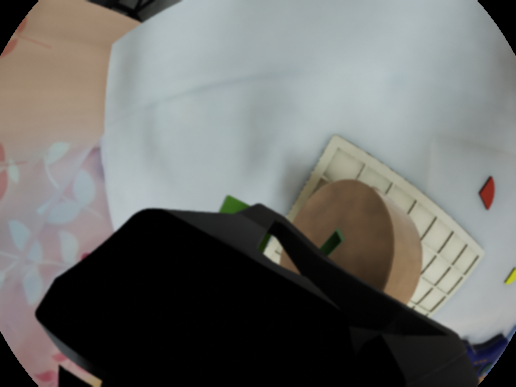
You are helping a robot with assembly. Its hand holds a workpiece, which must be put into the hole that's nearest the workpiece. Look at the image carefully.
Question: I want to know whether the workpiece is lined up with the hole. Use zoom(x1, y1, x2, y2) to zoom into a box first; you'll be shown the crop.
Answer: zoom(200, 160, 370, 330)
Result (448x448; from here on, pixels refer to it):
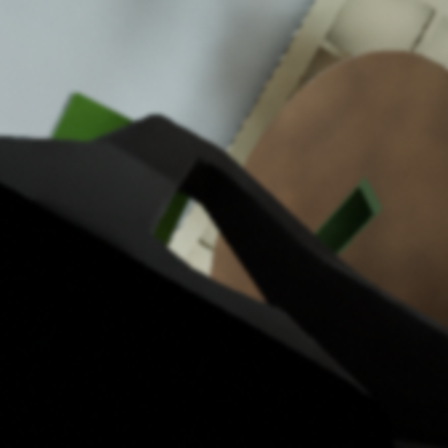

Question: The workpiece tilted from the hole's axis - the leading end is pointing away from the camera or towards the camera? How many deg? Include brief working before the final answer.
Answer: If it were straight, the workpiece would be seen about 65° from end-on
It's seen about 64° from end-on
Its rear end leans 65 - 64 = 1° towards the camera, so its leading end points away from the camera
=> Away, 1°

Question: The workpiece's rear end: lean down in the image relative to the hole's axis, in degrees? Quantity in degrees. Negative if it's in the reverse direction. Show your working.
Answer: Leading end at (172, 224)
10 mm back along its center line: (120, 201)
If it were straight, that would be at (117, 208)
The difference has a component of 7.1 px up in the image
At about 6.22 px/mm, that's 7.1 / 6.22 = 1.1 mm
Its rear end leans asin(1.1 / 10) = 6° that way, so its leading end points down in the image
=> -6

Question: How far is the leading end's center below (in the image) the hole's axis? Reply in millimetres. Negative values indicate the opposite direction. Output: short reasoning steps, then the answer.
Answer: Leading end at (172, 224), hole at (319, 249)
Gap along the axis ≈ 32.0 mm
Pushed straight in, it lands at (314, 262)
Its miss has a component of 13.4 px down in the image
Scale that way ≈ 5.11 px/mm
Offset = 13.4 / 5.11 = 2.6 mm
=> 2.6

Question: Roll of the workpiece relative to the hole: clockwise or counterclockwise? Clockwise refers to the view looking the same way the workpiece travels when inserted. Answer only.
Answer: Counterclockwise

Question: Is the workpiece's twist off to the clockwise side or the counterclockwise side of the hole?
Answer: counterclockwise

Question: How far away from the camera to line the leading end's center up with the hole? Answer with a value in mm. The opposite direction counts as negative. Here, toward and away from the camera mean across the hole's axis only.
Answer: -0.5

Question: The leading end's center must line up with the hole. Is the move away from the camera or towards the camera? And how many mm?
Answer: Towards, 0.5 mm
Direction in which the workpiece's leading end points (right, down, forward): [0.84, 0.45, 0.30]
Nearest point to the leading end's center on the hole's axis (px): (177, 209)
